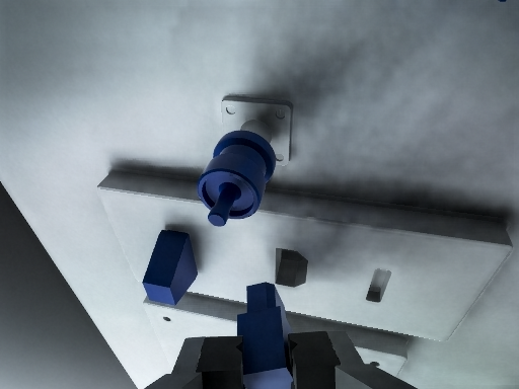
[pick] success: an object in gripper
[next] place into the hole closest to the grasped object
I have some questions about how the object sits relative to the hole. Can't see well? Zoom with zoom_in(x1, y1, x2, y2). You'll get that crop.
zoom_in(130, 199, 320, 389)
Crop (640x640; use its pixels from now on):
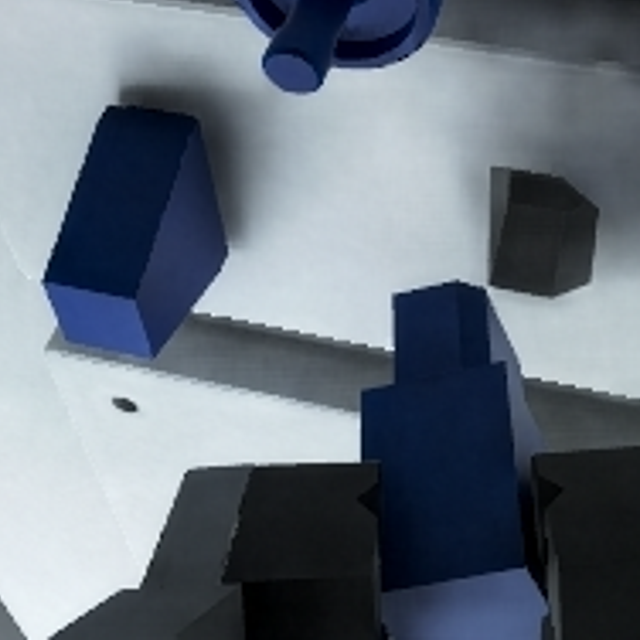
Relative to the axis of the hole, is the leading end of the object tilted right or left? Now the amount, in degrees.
left, 15°
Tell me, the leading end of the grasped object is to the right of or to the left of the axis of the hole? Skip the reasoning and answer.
left
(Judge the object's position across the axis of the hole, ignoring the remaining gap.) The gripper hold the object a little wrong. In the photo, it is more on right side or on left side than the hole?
Left side
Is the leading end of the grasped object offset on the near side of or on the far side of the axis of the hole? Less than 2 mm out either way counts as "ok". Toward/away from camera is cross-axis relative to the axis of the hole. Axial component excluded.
far side
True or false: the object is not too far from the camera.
False
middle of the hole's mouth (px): (537, 237)
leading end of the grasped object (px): (461, 335)
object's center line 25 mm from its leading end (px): (480, 623)
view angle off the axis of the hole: 53°
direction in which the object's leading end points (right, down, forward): [-0.04, -0.63, 0.78]
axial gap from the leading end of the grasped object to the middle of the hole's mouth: 9.1 mm
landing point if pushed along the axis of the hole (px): (480, 256)
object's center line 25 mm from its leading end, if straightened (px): (393, 618)
